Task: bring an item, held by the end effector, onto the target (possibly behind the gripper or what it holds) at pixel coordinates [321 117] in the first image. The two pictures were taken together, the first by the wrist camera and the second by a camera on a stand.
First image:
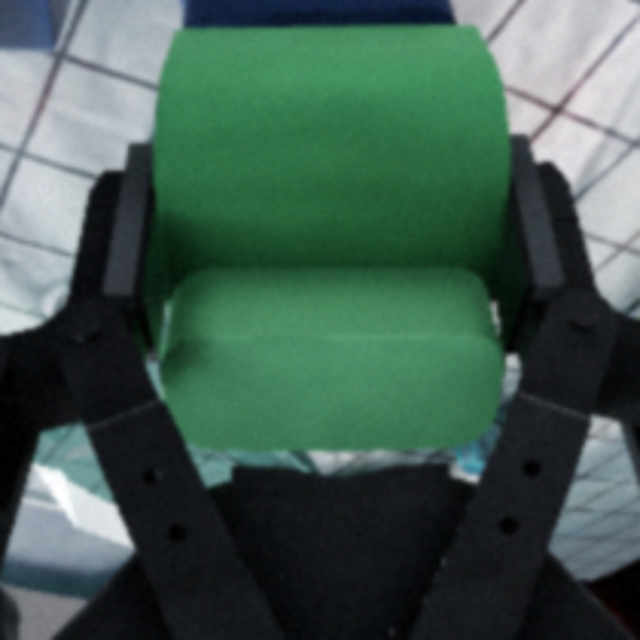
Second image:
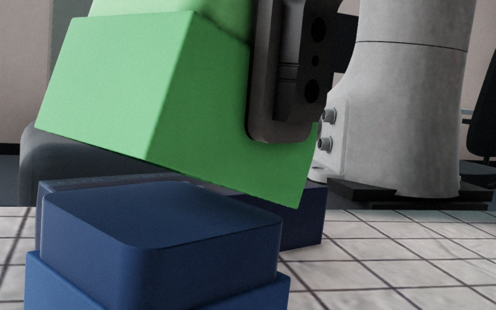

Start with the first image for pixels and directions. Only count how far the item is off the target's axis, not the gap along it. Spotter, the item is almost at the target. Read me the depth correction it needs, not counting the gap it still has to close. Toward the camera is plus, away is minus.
+1 mm
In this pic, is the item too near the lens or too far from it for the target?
Too far
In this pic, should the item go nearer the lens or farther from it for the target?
Nearer
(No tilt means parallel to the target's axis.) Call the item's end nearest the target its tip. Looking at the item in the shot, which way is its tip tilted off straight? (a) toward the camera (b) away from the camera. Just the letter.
b
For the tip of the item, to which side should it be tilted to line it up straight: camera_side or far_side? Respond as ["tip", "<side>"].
["tip", "camera_side"]
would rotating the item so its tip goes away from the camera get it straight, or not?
no
